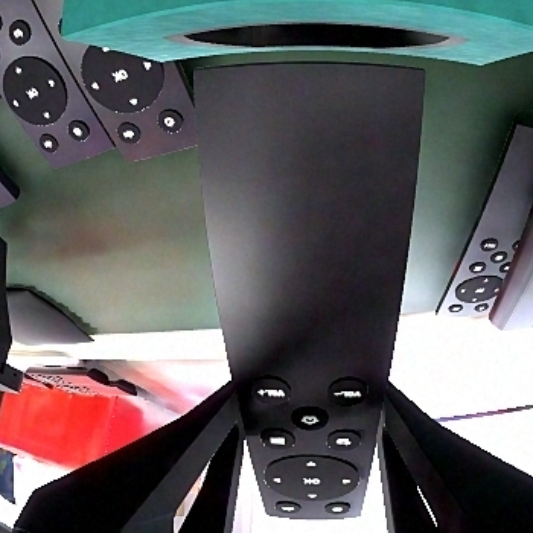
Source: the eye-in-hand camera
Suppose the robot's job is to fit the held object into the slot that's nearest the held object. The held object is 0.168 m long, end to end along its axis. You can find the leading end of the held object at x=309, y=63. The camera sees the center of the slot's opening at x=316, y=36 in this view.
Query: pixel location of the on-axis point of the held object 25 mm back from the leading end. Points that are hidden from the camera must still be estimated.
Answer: x=308, y=183

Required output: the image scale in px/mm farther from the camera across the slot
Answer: 1.1

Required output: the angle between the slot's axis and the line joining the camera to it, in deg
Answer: 77

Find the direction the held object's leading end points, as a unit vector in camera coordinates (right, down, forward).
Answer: [0.02, -0.87, -0.50]

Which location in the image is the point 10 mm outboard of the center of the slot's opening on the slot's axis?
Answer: x=315, y=86

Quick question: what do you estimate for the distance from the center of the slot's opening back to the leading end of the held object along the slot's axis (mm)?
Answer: 5

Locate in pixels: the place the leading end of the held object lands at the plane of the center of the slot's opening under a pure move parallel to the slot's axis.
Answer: x=310, y=39

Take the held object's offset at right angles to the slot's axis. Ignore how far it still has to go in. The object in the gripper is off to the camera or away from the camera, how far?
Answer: Away from the camera, 3 mm.

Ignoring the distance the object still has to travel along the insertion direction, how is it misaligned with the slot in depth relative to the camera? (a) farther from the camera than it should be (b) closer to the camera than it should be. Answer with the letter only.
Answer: a

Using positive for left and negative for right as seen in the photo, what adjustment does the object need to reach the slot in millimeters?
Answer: -1 mm

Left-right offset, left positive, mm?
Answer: 1 mm

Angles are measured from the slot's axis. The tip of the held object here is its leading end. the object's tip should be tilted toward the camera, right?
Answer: no

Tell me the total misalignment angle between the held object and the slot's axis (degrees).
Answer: 5
